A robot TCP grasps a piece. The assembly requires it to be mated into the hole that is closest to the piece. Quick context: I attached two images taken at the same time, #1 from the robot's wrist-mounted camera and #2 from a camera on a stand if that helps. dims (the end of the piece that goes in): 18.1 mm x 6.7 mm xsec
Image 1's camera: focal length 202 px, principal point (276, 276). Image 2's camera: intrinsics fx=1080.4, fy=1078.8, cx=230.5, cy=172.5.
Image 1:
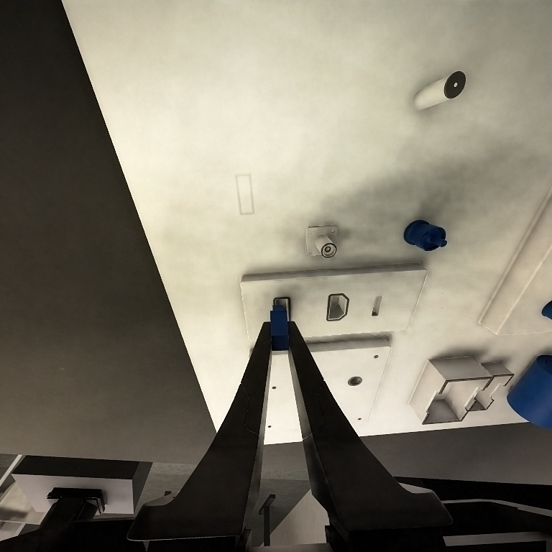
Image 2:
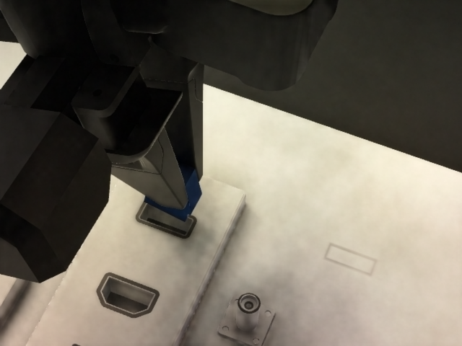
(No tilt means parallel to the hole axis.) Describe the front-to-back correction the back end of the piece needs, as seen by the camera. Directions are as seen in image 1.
Leaning away from the camera
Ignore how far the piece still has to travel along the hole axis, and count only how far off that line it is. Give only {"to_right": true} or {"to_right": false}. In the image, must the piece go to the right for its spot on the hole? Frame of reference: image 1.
{"to_right": true}
